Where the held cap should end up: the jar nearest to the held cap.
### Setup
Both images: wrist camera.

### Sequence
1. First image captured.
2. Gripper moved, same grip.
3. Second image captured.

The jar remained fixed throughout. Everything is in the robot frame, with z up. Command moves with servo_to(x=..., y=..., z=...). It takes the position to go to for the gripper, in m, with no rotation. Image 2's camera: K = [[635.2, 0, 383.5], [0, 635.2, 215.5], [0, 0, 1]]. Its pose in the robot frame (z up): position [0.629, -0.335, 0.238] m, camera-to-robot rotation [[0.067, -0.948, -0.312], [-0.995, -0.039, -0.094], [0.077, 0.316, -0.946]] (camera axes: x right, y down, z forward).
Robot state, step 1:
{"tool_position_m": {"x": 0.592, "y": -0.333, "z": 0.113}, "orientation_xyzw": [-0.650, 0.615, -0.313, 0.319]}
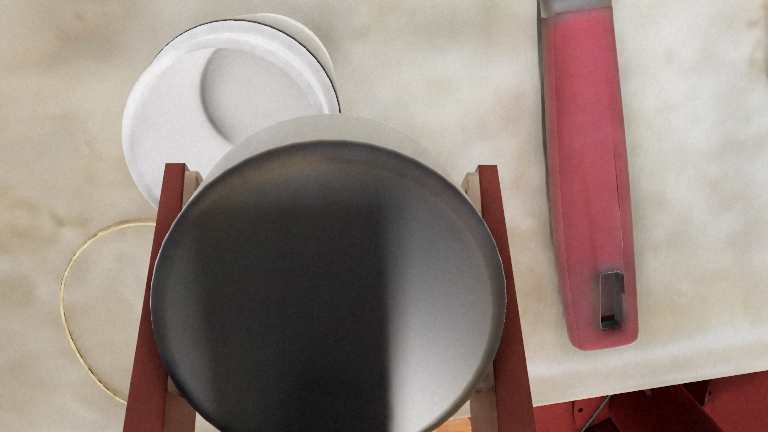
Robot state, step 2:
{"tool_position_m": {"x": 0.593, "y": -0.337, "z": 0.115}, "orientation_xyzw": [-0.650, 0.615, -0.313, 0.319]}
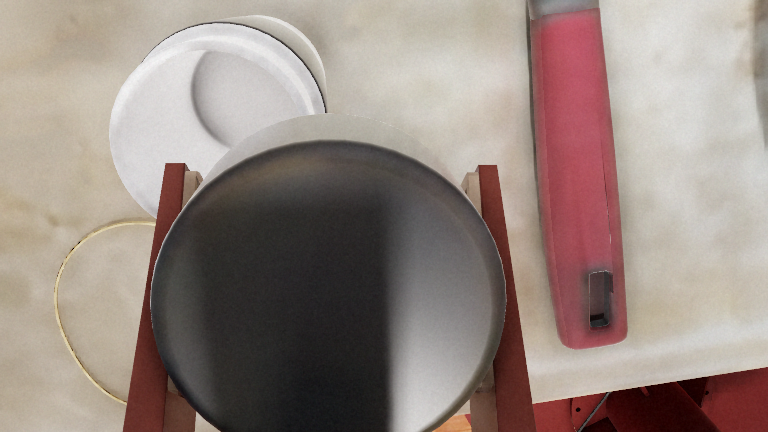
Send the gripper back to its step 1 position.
servo_to(x=0.592, y=-0.333, z=0.113)
